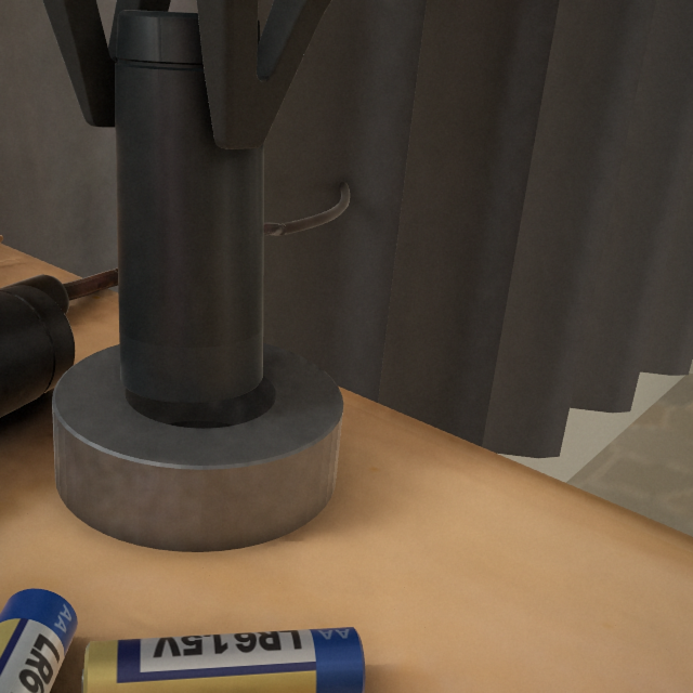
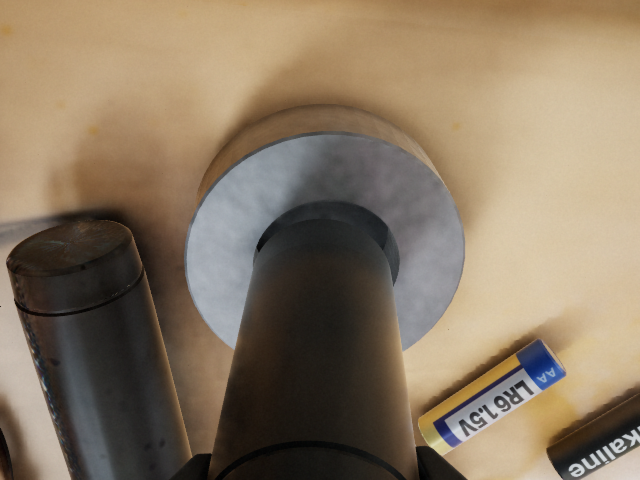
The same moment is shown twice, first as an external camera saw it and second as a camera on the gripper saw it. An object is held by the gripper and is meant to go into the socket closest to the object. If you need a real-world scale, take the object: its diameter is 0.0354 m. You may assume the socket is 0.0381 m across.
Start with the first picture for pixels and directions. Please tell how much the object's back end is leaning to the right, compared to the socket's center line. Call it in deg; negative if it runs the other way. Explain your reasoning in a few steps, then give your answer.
Leading end at x=192, y=377
50 mm back along its center line: x=190, y=178
If it were straight, that would be at x=197, y=183
The difference has a component of 7.6 px to the left
At about 4.35 px/mm, that's 7.6 / 4.35 = 1.7 mm
Its back end leans asin(1.7 / 50) = 2° that way, so its leading end points to the right
So: -2

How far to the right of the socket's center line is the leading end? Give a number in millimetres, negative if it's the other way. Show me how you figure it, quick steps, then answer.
Leading end at x=192, y=377, socket at x=201, y=391
Gap along the axis ≈ 4.3 mm
Pushed straight in, it lands at x=192, y=392
Its miss has a component of 9.4 px to the left
Scale that way ≈ 3.97 px/mm
Offset = 9.4 / 3.97 = 2.4 mm
So: -2.4

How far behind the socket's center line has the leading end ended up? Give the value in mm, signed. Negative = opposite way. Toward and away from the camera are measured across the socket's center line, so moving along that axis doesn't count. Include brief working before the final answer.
The first picture: leading end at x=192, y=377, socket at x=201, y=391
The second picture: leading end at x=321, y=281, socket at x=326, y=266
Let g be the gap along the axis, d the offset away from the first picture's camera, and s the offset to the right in the first picture
s ≈ -2.4 mm
In the first picture it looks 3.6 mm out along the axis: 0.89 g + 0.46 d = 3.6
In the second picture it looks 3.5 mm out along the axis: 0.51 g - 0.74 d - 0.44 s = 3.5
Solving: g = 4.2 mm, d = -0.4 mm
So: -0.4

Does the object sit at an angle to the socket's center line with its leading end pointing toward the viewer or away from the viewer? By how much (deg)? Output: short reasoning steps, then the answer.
If it were straight, the object would be seen about 64° from end-on
It's seen about 69° from end-on
Its back end leans 69 - 64 = 5° away from the viewer, so its leading end points toward the viewer
So: Toward, 5°
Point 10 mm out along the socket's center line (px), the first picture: x=202, y=356
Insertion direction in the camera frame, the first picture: [-0.09, 0.91, 0.41]
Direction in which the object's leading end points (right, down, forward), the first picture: [-0.04, 0.95, 0.32]
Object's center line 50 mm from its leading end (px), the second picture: x=316, y=413
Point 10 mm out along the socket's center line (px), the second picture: x=329, y=287
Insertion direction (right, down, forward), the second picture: [-0.07, -0.47, 0.88]
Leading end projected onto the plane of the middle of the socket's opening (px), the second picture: x=320, y=273

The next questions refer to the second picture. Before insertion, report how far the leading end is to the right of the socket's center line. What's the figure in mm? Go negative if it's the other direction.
-1.8

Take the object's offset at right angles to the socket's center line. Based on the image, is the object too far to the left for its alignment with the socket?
Yes

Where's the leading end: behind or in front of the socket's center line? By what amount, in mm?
Behind, 1.6 mm

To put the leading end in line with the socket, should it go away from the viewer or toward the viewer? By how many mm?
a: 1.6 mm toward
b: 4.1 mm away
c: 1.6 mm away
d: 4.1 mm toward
a
